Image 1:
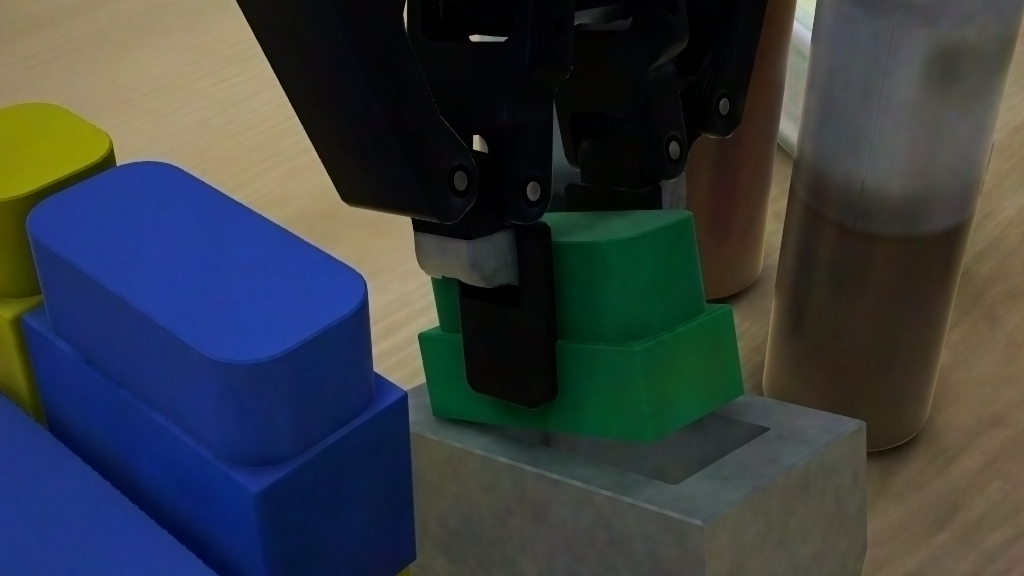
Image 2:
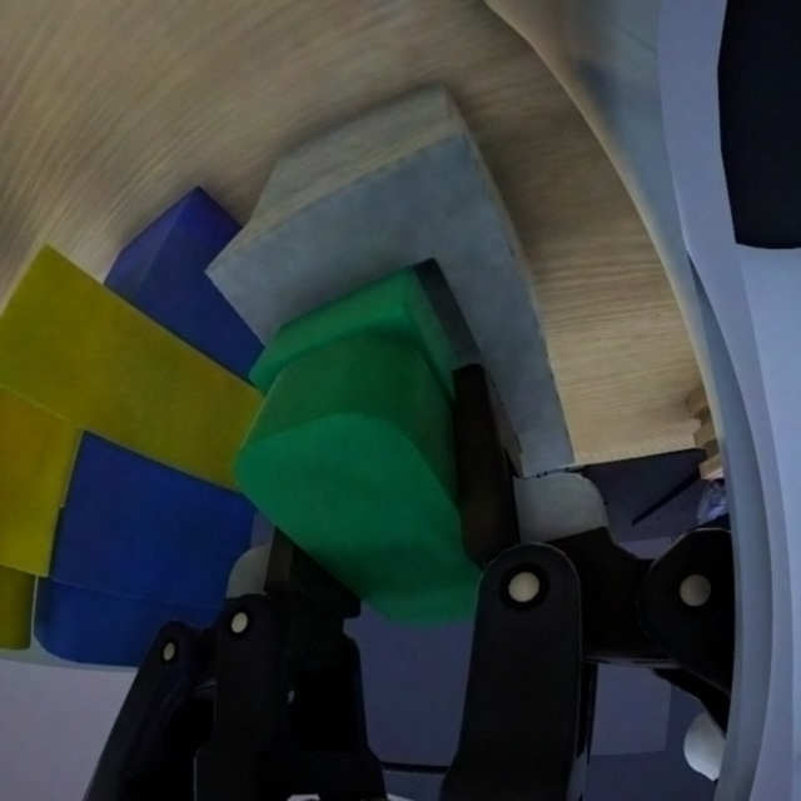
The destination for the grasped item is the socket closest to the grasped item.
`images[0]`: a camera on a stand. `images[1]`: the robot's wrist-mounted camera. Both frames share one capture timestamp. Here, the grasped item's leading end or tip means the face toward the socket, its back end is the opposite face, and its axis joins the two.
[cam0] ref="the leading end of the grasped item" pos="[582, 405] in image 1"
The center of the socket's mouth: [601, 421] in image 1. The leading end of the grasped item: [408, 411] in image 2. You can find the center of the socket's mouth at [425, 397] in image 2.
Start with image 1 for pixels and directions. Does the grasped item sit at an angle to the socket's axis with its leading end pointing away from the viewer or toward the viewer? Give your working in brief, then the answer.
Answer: Leading end at [582, 405]
30 mm back along its center line: [559, 268]
If it were straight, that would be at [573, 269]
The difference has a component of 4.0 px away from the viewer
At about 1.37 px/mm, that's 4.0 / 1.37 = 2.9 mm
Its back end leans asin(2.9 / 30) = 6° that way, so its leading end points toward the viewer
Answer: toward
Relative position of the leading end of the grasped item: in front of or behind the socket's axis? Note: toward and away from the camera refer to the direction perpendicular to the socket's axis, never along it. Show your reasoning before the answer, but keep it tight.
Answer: Image 1: leading end at [582, 405], socket at [601, 421]
Image 2: leading end at [408, 411], socket at [425, 397]
Let g be the gap along the axis, d the offset away from image 1's camera, and s the offset to the right in image 1
s ≈ -3.7 mm
In image 1 it looks 3.7 mm out along the axis: 0.92 g + 0.39 d = 3.7
In image 2 it looks 3.1 mm out along the axis: 0.69 g - 0.65 d + 0.31 s = 3.1
Solving: g = 4.7 mm, d = -1.6 mm
Answer: in front
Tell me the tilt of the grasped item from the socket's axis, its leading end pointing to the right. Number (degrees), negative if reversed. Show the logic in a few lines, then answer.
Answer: Leading end at [582, 405]
30 mm back along its center line: [559, 268]
If it were straight, that would be at [573, 269]
The difference has a component of 13.5 px to the left
At about 4.83 px/mm, that's 13.5 / 4.83 = 2.8 mm
Its back end leans asin(2.8 / 30) = 5° that way, so its leading end points to the right
Answer: 5
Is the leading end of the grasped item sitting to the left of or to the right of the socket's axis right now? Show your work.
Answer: Leading end at [582, 405], socket at [601, 421]
Gap along the axis ≈ 4.7 mm
Pushed straight in, it lands at [584, 425]
Its miss has a component of 17.5 px to the left
Scale that way ≈ 4.68 px/mm
Offset = 17.5 / 4.68 = 3.7 mm
Answer: left
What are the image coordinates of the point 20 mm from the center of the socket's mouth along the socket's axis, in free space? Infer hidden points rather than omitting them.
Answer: [595, 333]
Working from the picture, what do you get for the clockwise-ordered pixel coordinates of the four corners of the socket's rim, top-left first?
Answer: [441, 414], [541, 369], [772, 428], [675, 485]
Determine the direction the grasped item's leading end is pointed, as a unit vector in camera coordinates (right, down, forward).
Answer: [0.17, 0.97, 0.19]
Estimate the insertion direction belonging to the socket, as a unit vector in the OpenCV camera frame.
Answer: [0.08, 0.95, 0.29]
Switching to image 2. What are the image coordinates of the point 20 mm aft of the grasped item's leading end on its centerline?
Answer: [403, 475]
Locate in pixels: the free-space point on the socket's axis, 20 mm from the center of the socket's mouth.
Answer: [428, 464]
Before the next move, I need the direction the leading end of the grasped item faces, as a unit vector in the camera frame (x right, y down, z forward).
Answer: [0.07, -0.60, 0.80]
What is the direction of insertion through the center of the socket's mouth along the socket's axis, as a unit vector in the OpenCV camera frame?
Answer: [0.02, -0.70, 0.72]
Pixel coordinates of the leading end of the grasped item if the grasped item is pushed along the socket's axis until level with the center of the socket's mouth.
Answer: [408, 397]
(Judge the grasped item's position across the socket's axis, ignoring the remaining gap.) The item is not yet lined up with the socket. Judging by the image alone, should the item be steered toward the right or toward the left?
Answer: Toward the right
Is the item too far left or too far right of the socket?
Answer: left
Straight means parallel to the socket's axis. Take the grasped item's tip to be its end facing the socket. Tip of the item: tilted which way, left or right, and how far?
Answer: 3° to the right
